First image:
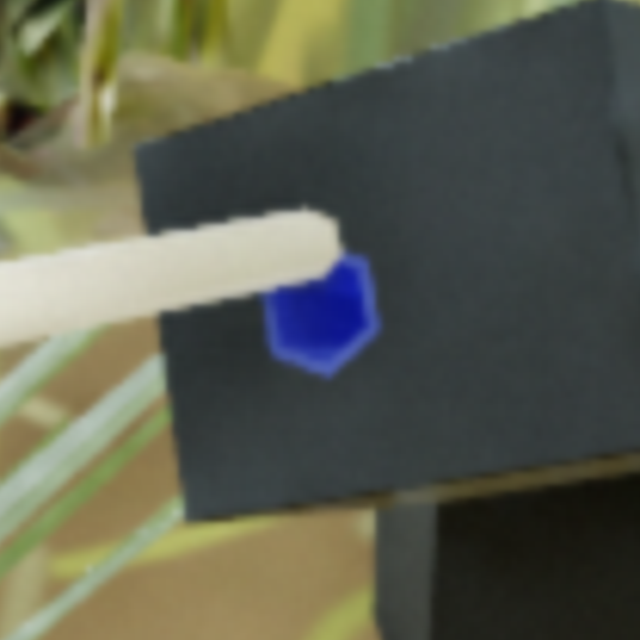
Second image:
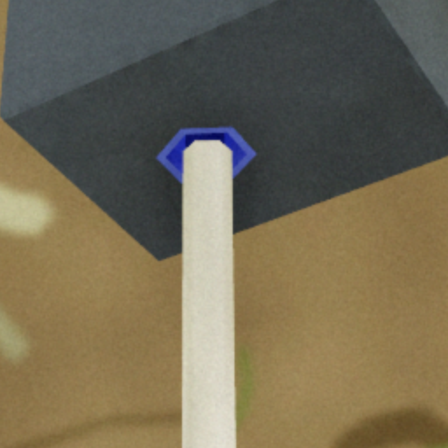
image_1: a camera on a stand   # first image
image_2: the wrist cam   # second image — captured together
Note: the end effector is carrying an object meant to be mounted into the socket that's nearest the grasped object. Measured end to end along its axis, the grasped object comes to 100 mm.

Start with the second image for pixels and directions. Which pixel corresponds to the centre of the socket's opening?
(206, 155)
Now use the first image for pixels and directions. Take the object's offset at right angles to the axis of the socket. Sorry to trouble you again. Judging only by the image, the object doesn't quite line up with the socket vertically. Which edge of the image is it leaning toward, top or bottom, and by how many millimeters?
Top, 4.5 mm
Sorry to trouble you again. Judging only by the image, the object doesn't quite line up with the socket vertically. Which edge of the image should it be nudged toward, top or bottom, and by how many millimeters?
Bottom, 4.5 mm
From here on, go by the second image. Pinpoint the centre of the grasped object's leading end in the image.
(207, 151)
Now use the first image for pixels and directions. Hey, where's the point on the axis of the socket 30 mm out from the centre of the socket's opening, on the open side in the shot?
(44, 298)
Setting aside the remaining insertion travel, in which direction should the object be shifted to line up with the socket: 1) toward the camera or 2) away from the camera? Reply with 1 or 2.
2
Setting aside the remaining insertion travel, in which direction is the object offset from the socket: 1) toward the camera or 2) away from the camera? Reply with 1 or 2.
1
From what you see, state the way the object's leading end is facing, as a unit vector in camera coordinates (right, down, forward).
[0.73, -0.17, 0.66]
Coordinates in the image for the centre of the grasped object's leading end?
(314, 243)
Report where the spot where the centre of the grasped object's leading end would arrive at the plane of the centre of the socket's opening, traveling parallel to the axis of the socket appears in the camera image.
(340, 245)
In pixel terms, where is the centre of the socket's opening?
(318, 308)
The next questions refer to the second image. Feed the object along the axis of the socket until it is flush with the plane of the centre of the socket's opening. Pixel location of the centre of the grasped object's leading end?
(206, 125)
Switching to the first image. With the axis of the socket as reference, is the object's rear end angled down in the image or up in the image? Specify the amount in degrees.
down, 9.3°
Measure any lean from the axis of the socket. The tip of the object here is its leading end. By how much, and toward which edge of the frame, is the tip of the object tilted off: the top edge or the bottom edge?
9.3° toward the top edge
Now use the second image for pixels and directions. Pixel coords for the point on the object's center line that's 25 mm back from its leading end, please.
(208, 389)
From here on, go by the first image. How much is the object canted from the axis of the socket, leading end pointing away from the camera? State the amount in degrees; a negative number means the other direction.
-3.4
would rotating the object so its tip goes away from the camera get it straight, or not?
yes
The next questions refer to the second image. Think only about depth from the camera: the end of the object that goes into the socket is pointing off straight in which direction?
Toward the camera
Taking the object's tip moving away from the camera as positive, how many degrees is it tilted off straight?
-9.9°
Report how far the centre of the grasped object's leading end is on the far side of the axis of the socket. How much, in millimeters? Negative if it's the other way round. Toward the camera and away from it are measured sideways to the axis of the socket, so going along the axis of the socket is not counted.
-4.7
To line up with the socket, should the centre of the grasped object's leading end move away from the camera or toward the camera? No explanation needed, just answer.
away
